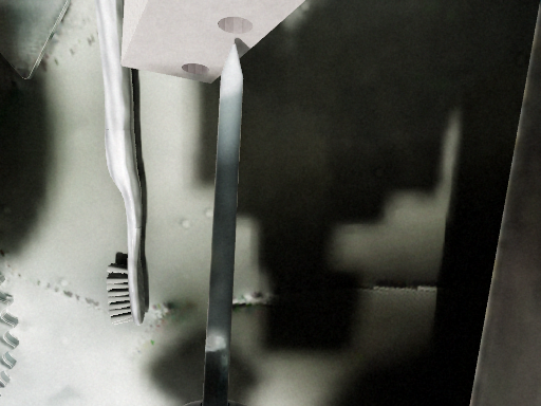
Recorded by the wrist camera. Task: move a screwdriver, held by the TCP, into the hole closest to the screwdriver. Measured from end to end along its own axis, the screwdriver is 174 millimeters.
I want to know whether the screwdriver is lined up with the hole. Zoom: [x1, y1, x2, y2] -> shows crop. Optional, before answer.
[140, 0, 330, 190]
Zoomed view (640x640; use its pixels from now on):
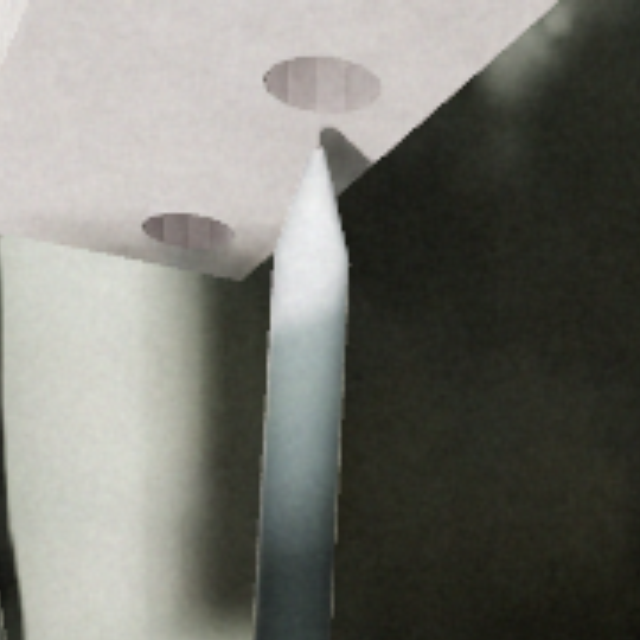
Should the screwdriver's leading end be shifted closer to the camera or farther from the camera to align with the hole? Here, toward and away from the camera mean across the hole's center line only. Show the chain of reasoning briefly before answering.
Leading end at (317, 152), hole at (323, 85)
Gap along the axis ≈ 3.1 mm
Pushed straight in, it lands at (318, 109)
Its miss has a component of 23.9 px farther from the camera
Scale that way ≈ 6.83 px/mm
Offset = 23.9 / 6.83 = 3.5 mm
Final answer: closer
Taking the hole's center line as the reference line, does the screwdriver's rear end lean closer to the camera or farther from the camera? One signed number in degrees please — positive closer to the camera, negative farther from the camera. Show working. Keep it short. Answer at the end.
Leading end at (317, 152)
20 mm back along its center line: (304, 423)
If it were straight, that would be at (305, 433)
The difference has a component of 8.0 px closer to the camera
At about 3.49 px/mm, that's 8.0 / 3.49 = 2.3 mm
Its rear end leans asin(2.3 / 20) = 7° that way, so its leading end points farther from the camera
Final answer: +7
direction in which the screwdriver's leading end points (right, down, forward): [0.03, -0.98, 0.18]
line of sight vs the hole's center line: 64°
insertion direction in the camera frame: [0.03, -1.00, 0.06]
